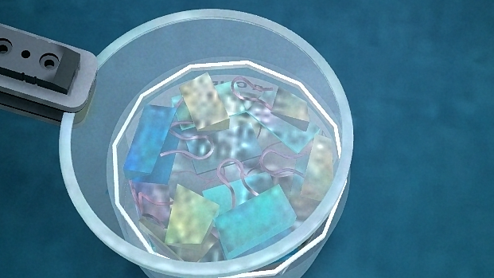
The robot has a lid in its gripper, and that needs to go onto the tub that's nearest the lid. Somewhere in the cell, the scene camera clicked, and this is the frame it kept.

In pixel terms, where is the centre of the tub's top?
(229, 165)
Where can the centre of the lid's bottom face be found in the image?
(208, 136)
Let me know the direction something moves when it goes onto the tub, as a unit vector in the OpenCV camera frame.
[-0.11, 0.42, 0.90]
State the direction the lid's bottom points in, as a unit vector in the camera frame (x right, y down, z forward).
[-0.03, 0.46, 0.89]
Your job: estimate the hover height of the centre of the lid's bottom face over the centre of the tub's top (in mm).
38.6 mm
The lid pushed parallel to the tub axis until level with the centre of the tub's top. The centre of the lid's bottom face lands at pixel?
(206, 174)
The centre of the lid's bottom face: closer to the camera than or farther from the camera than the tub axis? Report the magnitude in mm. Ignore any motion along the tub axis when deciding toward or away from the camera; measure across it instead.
closer, 4.5 mm
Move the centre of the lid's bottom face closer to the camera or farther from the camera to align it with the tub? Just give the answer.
farther
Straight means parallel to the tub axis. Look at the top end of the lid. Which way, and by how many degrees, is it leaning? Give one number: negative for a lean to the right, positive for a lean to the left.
+5°
